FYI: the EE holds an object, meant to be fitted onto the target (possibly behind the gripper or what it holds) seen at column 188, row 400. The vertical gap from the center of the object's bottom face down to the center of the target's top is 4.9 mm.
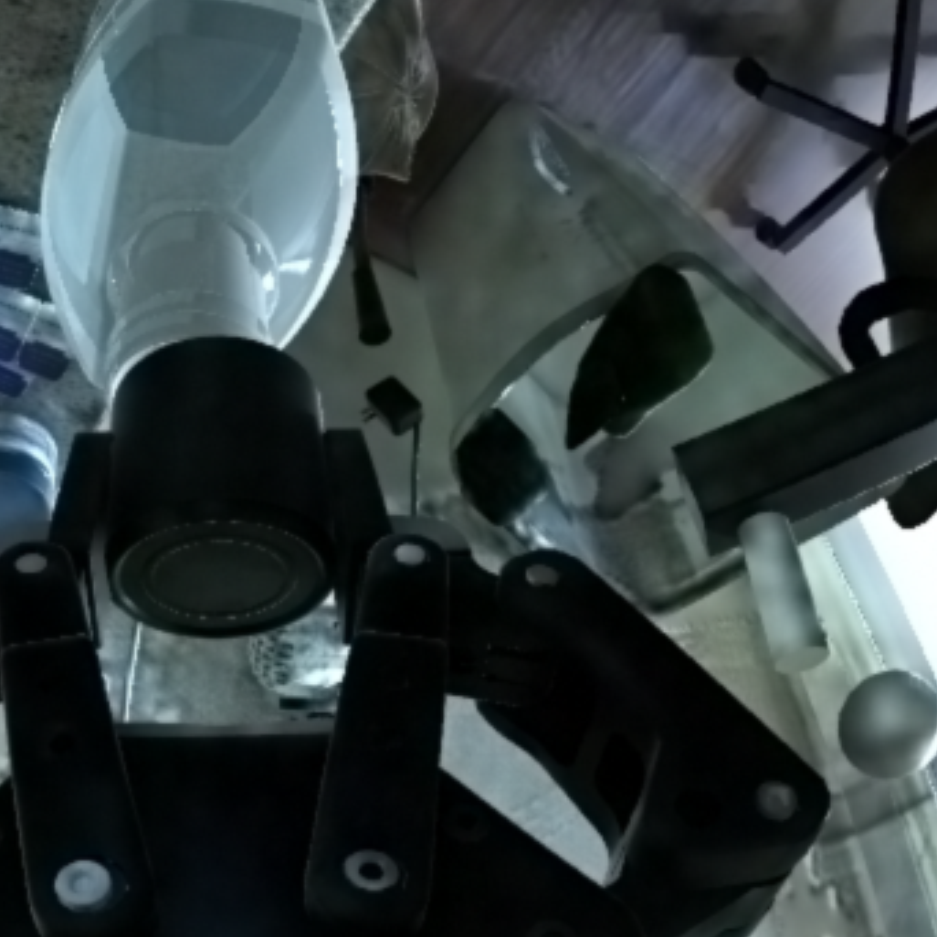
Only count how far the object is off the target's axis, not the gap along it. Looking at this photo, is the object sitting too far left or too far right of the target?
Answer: It's sitting too far right.
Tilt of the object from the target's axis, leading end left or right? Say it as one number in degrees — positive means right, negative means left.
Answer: 0
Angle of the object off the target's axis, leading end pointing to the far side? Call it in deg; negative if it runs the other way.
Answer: -2
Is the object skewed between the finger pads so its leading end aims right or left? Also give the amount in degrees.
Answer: 0 deg
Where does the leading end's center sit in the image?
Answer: (216, 411)
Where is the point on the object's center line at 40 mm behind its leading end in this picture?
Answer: (219, 580)
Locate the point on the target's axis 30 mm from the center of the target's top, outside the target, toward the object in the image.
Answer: (187, 515)
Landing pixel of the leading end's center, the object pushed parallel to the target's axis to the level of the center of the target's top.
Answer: (216, 394)
